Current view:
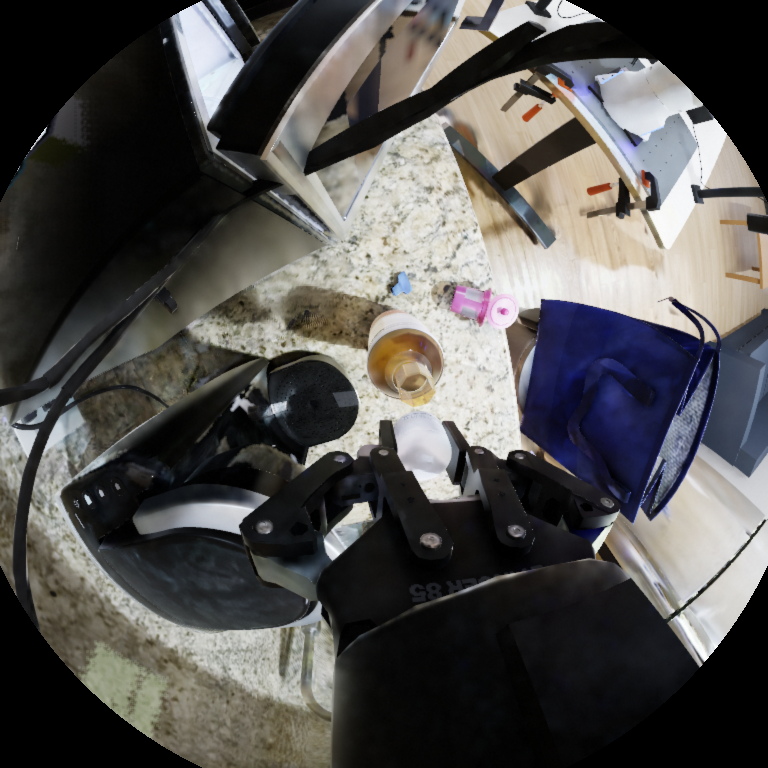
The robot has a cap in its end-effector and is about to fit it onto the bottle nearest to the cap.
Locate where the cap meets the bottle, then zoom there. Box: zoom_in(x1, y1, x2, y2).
zoom_in(330, 350, 470, 490)
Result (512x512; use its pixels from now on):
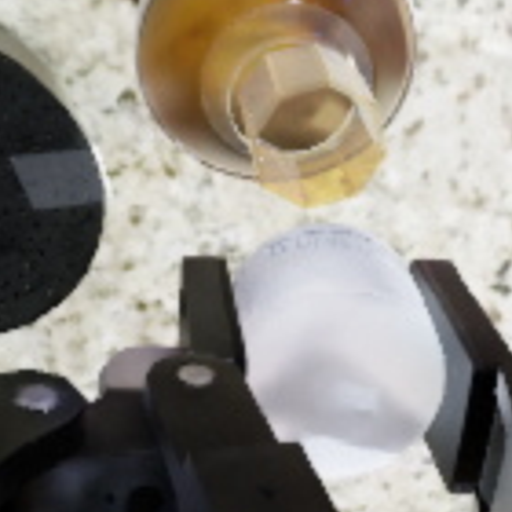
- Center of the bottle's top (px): [318, 145]
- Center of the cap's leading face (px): [321, 314]
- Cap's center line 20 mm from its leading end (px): [334, 375]
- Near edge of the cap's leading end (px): [294, 226]
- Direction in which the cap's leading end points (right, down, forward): [0.02, -0.26, 0.96]
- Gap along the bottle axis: 35 mm
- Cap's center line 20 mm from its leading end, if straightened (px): [340, 386]
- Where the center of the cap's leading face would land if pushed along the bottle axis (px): [296, 217]
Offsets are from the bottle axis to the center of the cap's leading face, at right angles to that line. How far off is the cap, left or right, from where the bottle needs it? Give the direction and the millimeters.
8 mm left
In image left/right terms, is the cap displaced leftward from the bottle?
Yes
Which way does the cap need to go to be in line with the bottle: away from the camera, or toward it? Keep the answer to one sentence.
It needs to go toward the camera.
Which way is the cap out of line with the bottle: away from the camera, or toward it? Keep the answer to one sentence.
It is out of line away from the camera.
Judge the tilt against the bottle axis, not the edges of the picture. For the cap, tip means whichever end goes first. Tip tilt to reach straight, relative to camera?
6° toward the camera.
